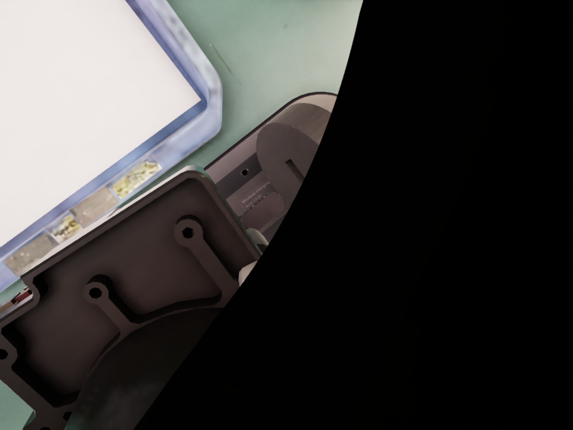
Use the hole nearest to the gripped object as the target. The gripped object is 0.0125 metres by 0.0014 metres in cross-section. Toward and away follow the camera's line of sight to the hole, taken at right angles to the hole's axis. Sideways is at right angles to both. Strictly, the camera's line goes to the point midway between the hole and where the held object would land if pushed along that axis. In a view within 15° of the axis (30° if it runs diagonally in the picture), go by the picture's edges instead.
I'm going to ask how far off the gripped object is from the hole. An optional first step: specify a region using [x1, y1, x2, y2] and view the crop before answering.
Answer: [210, 130, 330, 250]
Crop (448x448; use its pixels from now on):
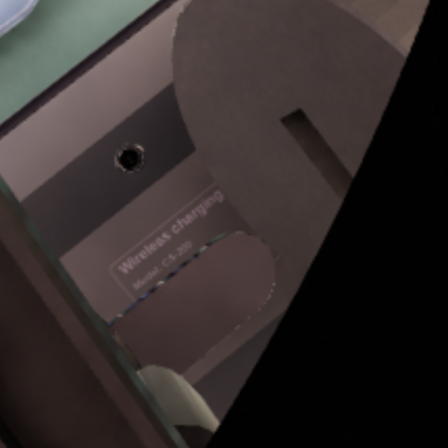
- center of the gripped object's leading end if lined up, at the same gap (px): (256, 223)

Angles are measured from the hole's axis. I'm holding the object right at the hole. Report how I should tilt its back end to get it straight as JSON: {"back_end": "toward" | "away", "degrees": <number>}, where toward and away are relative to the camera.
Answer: {"back_end": "toward", "degrees": 5}

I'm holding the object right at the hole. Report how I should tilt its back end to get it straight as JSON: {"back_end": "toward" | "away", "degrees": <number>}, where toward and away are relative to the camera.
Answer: {"back_end": "toward", "degrees": 5}
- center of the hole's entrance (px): (324, 159)
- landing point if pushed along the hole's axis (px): (333, 185)

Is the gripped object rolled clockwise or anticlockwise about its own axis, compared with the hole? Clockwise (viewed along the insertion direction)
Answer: clockwise

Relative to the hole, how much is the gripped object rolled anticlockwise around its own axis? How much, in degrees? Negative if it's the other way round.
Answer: -8

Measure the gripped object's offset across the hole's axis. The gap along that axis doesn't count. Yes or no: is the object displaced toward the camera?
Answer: No

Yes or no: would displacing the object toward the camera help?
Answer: Yes

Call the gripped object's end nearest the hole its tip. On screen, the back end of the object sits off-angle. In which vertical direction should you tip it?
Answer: Down

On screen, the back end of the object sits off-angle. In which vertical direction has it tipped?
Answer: Up
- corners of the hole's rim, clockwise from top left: (279, 119), (300, 107), (370, 200), (347, 209)
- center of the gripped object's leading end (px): (266, 249)
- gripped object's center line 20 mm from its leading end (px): (167, 331)
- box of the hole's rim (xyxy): [279, 107, 370, 209]
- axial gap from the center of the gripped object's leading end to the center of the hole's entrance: 16.3 mm
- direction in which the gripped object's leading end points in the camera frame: [0.70, -0.60, 0.39]
